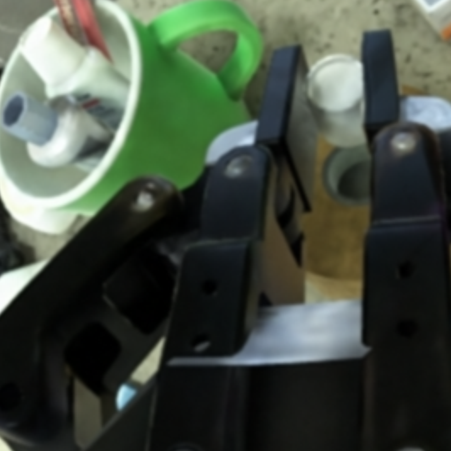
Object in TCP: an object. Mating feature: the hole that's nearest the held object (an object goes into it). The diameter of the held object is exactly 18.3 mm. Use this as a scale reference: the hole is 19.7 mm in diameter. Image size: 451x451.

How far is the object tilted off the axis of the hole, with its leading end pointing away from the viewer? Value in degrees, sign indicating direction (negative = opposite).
10.3
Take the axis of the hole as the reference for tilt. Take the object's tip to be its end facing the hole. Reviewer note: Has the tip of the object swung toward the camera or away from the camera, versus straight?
The tip has swung 10.3° away from the camera.
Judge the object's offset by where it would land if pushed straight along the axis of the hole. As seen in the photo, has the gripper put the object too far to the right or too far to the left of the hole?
It has put it too far to the right.
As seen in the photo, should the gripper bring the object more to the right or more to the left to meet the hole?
It should bring it more to the left.
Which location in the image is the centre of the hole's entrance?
(360, 170)
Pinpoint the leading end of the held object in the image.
(349, 116)
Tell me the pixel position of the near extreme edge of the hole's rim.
(370, 197)
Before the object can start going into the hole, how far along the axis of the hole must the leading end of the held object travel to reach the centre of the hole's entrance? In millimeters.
28.8 mm
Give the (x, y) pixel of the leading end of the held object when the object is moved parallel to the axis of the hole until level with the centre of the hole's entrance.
(369, 168)
